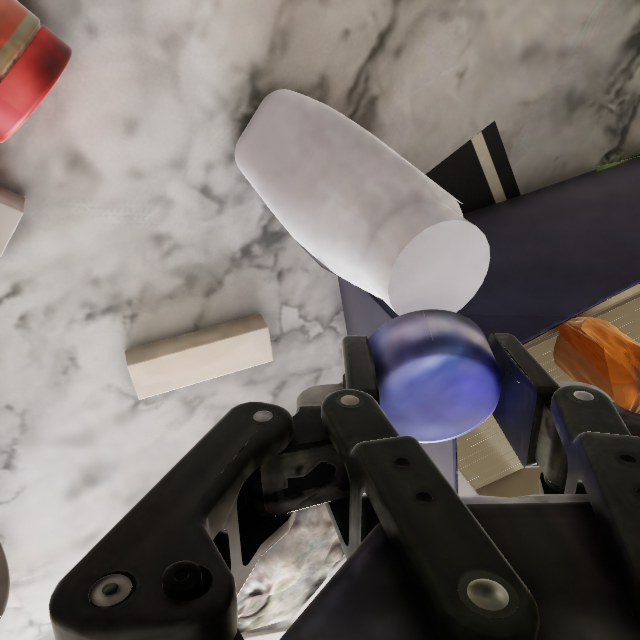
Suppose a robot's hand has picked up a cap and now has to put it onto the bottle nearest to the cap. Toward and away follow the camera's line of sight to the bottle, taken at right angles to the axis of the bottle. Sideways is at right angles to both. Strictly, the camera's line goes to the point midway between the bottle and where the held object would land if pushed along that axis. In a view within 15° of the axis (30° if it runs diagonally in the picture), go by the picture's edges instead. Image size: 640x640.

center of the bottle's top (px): [439, 275]
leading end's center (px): [423, 360]
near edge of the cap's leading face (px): [385, 321]
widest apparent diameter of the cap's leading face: 131 px
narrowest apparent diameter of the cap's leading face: 94 px
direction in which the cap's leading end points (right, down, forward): [-0.01, -0.62, 0.79]
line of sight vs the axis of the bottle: 43.1°
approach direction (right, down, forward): [-0.36, -0.51, 0.78]
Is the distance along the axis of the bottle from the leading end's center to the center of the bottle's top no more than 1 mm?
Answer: no
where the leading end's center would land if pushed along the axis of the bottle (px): [397, 331]
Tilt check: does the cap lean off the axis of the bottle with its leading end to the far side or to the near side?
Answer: far side
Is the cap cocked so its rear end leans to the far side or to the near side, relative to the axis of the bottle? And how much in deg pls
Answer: 10.0° to the near side
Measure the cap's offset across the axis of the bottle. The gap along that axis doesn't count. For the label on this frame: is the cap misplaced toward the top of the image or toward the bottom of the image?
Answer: Bottom
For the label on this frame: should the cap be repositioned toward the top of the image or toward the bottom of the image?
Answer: Top
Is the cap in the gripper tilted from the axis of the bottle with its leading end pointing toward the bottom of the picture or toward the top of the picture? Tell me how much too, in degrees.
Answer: 18.4° up
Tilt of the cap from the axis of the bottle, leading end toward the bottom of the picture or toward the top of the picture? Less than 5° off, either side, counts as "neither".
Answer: up
